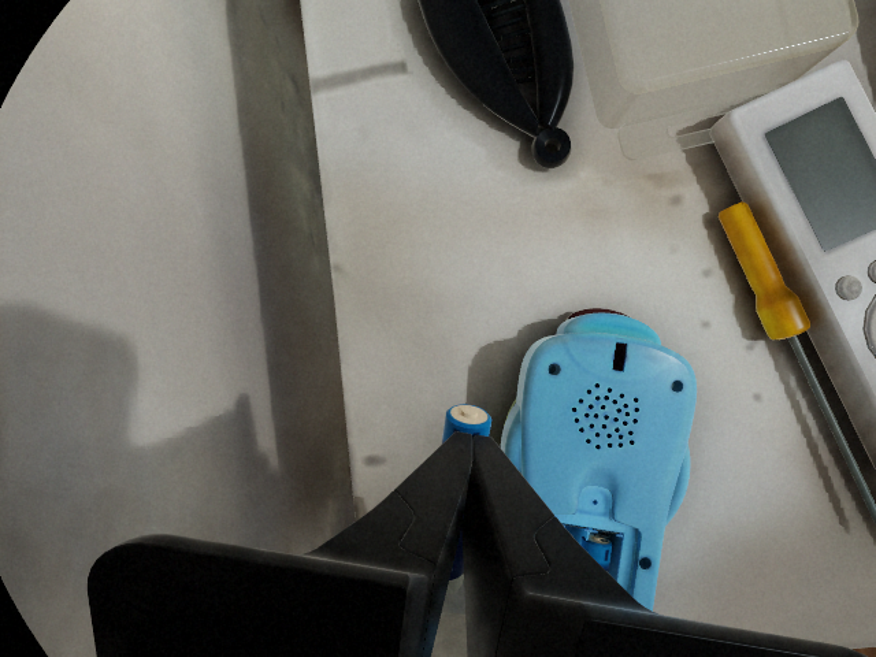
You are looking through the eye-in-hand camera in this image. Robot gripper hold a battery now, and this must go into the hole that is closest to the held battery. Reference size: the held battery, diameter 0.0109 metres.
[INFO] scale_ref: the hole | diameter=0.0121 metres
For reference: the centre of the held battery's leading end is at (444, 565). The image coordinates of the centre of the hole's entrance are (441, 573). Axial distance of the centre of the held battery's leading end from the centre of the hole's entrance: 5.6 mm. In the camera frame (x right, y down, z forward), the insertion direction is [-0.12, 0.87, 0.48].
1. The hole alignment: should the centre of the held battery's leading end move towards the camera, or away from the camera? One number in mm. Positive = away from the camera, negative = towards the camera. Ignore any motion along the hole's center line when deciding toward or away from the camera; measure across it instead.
1.6

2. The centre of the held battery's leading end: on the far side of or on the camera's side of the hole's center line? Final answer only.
camera's side

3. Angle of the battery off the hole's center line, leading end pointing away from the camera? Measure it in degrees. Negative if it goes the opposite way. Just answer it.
-9

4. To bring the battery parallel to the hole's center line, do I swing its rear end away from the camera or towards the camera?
towards

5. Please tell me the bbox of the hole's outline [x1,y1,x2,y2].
[419, 554, 463, 594]

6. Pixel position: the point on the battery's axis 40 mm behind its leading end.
(465, 435)

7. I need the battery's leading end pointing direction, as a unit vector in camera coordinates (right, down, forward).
[-0.12, 0.93, 0.33]

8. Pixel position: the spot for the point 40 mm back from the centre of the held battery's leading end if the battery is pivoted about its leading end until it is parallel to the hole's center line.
(465, 452)

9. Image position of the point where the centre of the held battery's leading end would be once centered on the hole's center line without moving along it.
(444, 560)

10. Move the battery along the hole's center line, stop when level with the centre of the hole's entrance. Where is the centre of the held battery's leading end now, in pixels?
(441, 579)
